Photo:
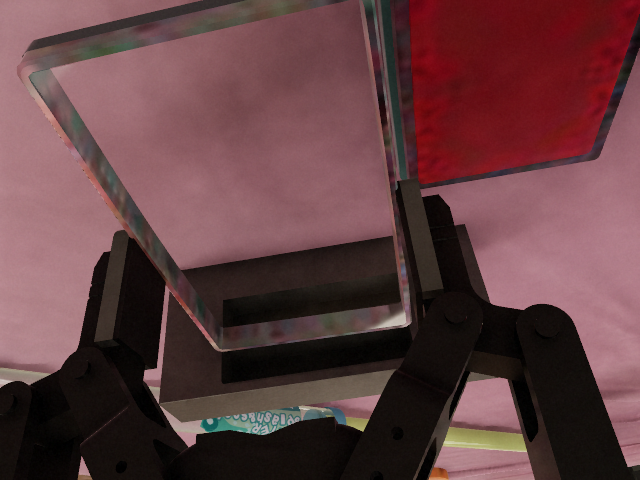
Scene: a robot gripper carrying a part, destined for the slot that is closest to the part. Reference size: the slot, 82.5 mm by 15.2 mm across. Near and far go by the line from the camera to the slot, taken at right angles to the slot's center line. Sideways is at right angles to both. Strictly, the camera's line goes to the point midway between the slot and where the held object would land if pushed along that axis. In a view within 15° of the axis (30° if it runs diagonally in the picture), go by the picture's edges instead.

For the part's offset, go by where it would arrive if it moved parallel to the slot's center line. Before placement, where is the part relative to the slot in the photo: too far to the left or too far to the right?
It's too far to the right.
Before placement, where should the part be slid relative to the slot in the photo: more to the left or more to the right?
It should be slid more to the left.
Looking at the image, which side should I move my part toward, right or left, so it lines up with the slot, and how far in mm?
Left, 2 mm
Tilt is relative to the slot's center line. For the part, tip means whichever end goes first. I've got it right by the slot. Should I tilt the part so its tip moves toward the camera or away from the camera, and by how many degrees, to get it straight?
Tip away from the camera, 5°
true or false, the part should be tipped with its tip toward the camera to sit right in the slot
false
